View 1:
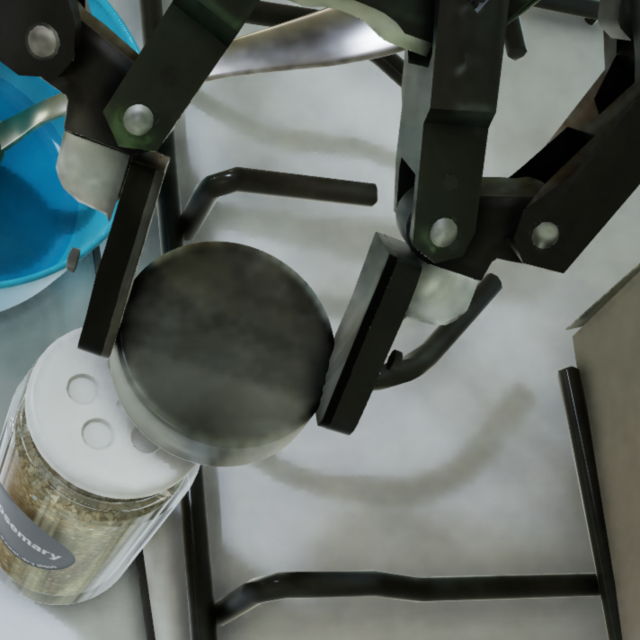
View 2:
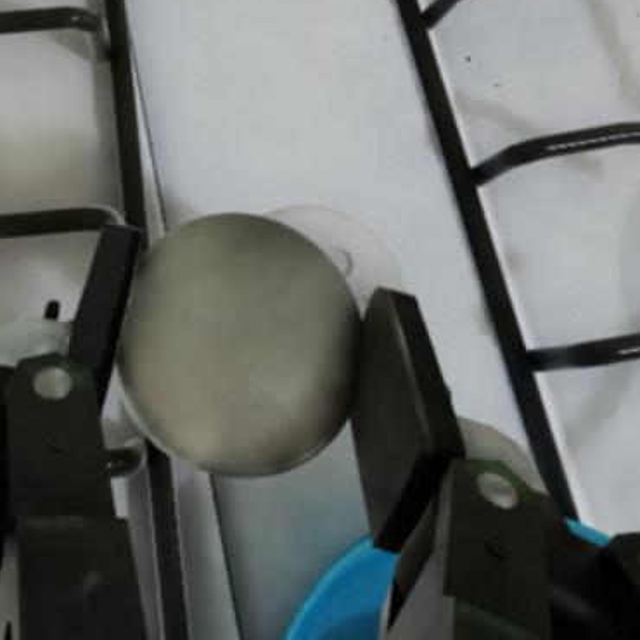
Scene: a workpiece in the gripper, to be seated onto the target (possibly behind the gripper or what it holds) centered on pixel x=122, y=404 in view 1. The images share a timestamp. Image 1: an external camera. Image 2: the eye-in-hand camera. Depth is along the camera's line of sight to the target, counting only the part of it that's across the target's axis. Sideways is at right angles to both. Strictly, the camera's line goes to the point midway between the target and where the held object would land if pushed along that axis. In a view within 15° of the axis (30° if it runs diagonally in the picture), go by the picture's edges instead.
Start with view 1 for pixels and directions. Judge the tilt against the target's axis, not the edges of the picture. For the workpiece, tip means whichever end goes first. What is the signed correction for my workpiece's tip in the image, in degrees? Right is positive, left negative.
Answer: -3°
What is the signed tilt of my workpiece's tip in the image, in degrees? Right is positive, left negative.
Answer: 3°
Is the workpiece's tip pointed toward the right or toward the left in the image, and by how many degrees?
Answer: Toward the right, 3°
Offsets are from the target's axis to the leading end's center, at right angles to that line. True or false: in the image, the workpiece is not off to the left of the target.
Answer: True
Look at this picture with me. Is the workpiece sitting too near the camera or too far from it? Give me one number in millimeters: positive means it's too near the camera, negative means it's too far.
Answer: -16 mm
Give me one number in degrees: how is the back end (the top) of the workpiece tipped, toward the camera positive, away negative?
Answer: +5°
